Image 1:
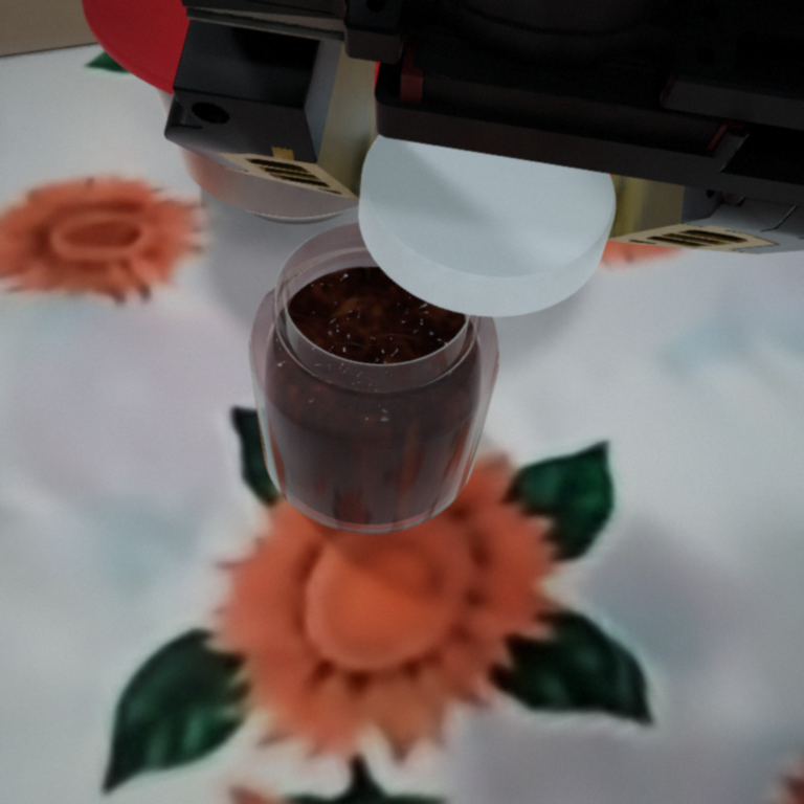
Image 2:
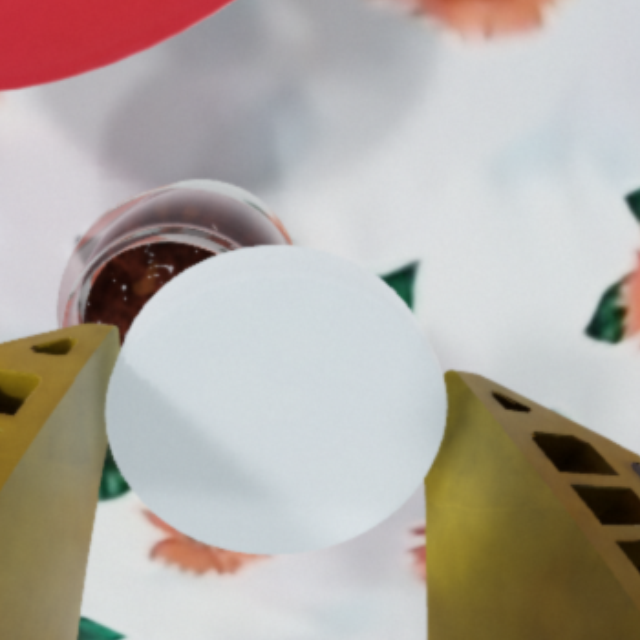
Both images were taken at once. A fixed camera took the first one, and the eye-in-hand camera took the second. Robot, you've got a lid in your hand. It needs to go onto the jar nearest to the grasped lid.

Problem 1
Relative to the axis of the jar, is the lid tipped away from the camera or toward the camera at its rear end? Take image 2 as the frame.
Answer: away
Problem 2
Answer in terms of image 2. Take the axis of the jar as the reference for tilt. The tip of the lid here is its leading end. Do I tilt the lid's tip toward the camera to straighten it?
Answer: No.
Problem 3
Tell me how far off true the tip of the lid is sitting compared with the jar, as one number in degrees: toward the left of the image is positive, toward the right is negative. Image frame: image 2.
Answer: 1.6°
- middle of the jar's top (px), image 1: (378, 289)
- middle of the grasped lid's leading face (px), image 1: (482, 217)
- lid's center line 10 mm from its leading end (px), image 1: (489, 185)
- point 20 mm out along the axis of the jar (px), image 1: (381, 228)
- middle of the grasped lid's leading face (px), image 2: (275, 401)
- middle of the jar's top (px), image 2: (168, 348)
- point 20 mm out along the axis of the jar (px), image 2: (152, 387)
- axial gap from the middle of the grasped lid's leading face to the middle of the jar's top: 25.3 mm
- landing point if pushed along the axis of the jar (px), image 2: (272, 349)
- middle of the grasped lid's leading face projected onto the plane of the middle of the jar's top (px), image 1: (469, 294)
